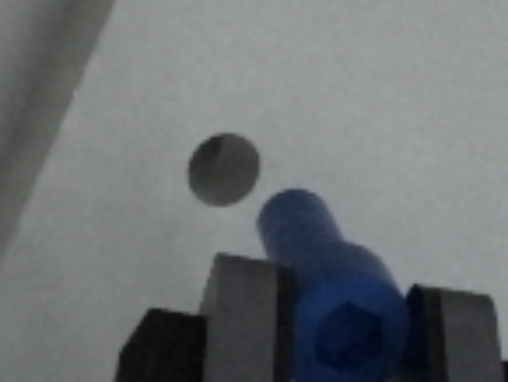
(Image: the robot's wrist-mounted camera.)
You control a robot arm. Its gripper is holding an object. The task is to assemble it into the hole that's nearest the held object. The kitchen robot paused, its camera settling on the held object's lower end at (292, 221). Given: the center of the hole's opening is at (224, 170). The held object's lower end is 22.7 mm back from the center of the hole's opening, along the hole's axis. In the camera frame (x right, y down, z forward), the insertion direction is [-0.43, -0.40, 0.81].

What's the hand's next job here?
Tilt the object's back end 12° to the right, pivoting on its leading end. Move the object 1 mm to the right and 3 mm toward the bottom of the picture. Then slide it straight in.
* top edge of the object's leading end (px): (292, 186)
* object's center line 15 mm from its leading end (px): (321, 282)
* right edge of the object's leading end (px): (329, 218)
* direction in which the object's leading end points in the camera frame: [-0.23, -0.43, 0.87]
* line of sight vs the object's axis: 25°
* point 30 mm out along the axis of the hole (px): (327, 270)
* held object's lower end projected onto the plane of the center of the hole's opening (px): (218, 151)
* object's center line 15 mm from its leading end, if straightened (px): (353, 278)
